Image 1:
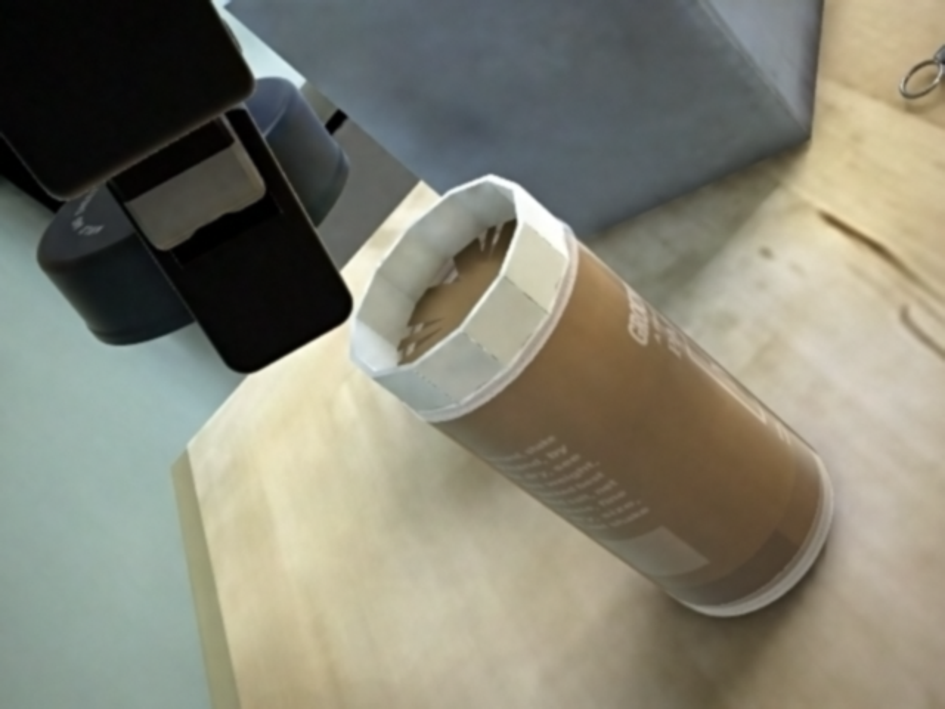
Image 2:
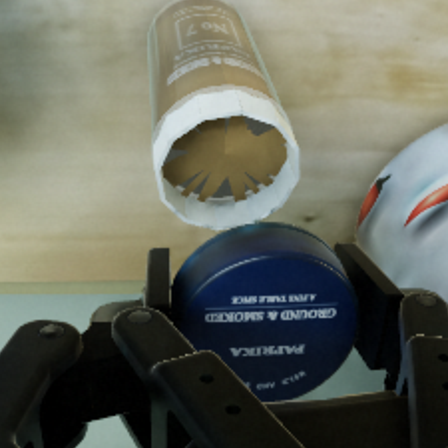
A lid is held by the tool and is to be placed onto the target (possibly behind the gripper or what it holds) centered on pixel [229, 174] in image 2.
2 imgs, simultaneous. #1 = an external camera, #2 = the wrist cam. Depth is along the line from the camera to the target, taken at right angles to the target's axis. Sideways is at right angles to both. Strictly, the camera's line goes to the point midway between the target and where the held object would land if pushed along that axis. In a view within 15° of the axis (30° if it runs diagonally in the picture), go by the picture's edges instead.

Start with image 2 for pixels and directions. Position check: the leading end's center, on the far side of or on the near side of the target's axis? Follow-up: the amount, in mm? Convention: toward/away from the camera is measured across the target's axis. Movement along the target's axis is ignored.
19 mm to the far side
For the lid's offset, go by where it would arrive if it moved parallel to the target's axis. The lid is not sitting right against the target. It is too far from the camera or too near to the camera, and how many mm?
Too far from the camera, by 19 mm.
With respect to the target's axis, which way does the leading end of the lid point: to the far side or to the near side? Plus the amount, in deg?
15° to the far side
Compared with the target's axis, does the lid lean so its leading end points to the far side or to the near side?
far side
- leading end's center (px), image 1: (219, 241)
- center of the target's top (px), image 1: (432, 273)
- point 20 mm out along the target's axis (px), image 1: (354, 209)
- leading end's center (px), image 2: (258, 304)
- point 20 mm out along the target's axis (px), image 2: (239, 217)
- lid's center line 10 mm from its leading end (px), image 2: (265, 324)
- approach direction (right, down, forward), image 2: [-0.02, -0.64, 0.77]
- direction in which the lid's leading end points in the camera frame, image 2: [0.01, -0.41, 0.91]
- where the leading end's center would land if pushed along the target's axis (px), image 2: (240, 219)
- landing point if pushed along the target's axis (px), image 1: (374, 356)
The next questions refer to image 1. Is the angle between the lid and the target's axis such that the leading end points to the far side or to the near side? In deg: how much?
1° to the far side
